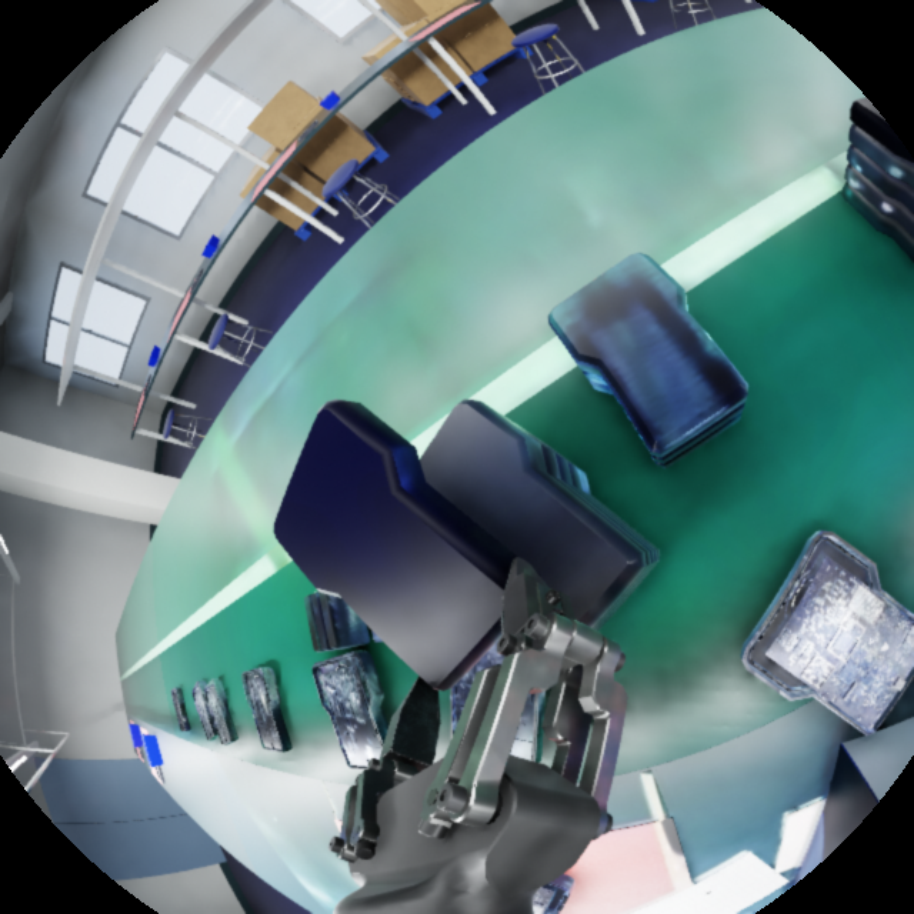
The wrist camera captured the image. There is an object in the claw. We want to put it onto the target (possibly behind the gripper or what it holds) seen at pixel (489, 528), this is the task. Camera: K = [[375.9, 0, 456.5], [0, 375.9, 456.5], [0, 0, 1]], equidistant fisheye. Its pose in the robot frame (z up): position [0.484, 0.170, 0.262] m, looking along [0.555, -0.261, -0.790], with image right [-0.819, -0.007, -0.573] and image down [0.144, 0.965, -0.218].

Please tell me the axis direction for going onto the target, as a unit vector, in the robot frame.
[0.00, 0.00, -1.00]
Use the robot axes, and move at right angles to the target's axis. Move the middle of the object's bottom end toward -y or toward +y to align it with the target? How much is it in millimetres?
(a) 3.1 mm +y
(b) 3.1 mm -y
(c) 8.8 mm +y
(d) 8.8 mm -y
d
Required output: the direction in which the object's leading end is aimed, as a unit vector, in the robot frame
[0.12, -0.25, -0.96]
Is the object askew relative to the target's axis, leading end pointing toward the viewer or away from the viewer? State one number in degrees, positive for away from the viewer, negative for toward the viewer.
8
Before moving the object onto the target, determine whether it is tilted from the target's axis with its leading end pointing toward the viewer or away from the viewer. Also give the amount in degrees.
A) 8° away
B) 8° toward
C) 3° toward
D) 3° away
A
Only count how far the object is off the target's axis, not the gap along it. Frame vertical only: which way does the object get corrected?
Toward the top
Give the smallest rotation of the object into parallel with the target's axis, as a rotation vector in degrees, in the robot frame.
[15, 7, 0]
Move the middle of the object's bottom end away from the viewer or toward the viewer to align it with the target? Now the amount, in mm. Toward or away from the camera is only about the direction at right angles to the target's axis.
41.0 mm toward
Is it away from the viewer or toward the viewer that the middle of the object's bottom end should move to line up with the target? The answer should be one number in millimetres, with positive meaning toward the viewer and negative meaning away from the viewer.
41.0
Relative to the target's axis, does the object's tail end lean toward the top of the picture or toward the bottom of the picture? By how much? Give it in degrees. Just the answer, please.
14° down
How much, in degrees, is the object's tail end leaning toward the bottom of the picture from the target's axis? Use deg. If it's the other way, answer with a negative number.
14
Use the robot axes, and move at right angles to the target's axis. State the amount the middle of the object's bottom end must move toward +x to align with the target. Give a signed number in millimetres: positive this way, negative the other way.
-41.9
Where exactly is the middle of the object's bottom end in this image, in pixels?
[395, 544]
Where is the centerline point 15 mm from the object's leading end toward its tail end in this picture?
[378, 550]
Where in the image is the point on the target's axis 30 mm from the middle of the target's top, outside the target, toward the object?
[456, 524]
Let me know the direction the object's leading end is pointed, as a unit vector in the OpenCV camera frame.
[0.45, -0.02, 0.89]
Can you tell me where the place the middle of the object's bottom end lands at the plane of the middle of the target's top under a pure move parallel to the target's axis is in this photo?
[426, 546]
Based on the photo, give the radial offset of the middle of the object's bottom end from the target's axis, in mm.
42.8
